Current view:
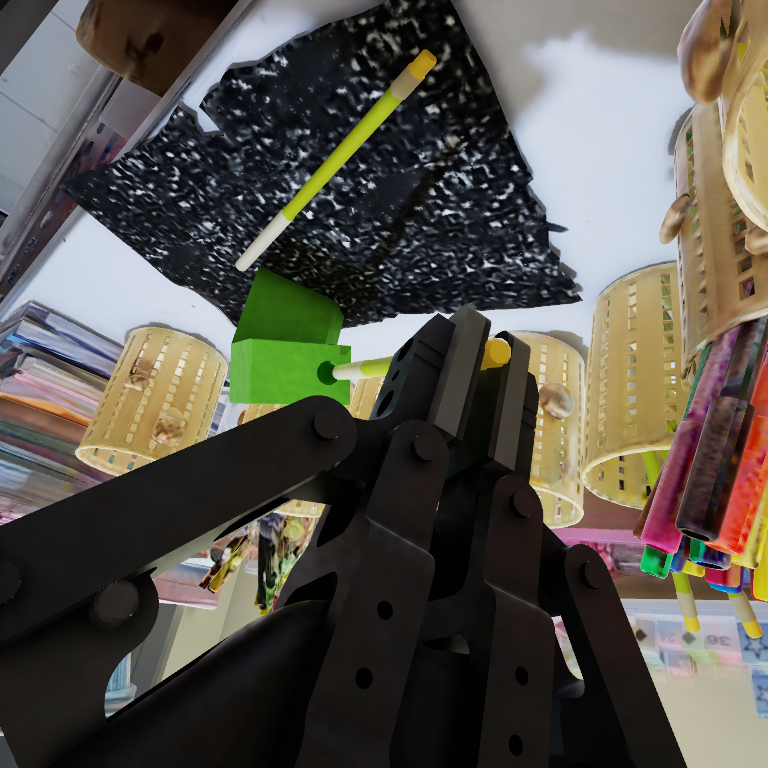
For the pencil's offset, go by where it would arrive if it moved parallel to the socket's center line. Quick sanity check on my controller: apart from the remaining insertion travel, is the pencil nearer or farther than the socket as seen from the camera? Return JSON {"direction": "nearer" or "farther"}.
{"direction": "farther"}
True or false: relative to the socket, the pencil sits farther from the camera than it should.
True
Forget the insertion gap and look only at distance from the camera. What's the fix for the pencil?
Move it toward the camera.
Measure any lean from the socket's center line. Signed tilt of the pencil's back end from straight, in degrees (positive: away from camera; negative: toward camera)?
-13°
